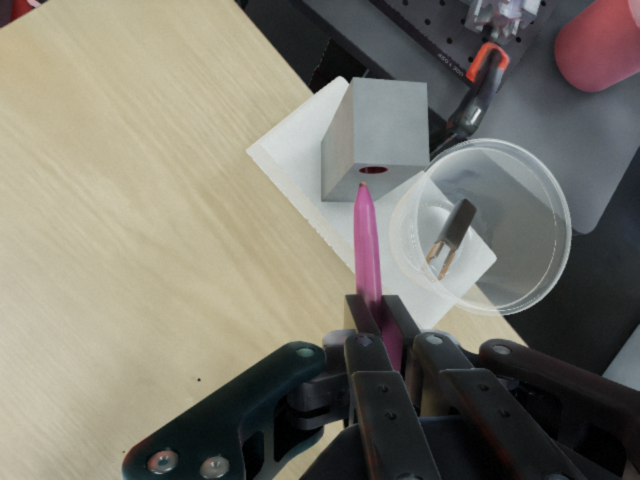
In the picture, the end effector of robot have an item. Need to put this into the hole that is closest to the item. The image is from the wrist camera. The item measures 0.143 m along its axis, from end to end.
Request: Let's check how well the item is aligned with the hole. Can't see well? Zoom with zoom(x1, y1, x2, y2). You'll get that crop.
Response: zoom(300, 160, 420, 280)
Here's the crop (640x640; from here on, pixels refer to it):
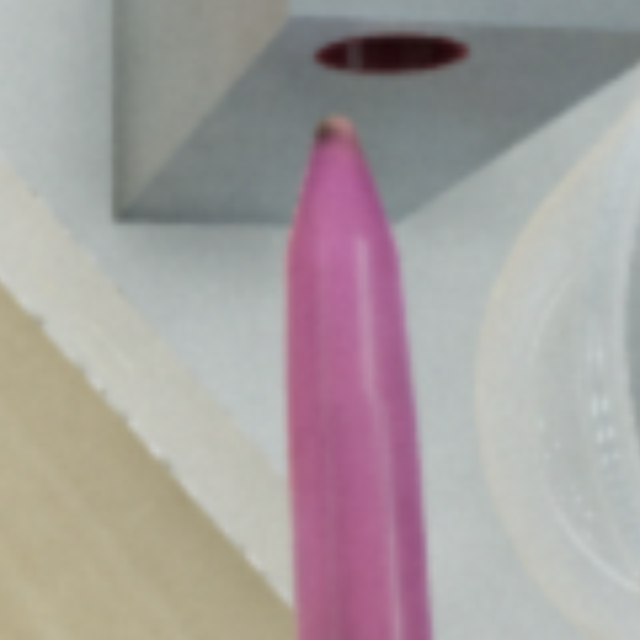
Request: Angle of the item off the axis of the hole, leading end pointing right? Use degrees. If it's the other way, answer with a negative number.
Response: -2.2
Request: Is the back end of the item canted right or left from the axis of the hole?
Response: right
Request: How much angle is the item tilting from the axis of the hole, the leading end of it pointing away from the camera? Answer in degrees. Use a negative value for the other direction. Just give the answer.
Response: 14.7
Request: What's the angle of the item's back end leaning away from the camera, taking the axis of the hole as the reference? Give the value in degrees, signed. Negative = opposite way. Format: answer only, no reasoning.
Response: -14.7
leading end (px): [333, 119]
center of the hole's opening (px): [391, 54]
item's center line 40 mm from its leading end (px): [358, 551]
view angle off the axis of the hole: 74.4°
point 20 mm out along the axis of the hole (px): [396, 278]
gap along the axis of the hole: 6 mm
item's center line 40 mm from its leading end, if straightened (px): [342, 573]
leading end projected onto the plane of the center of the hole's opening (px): [332, 57]
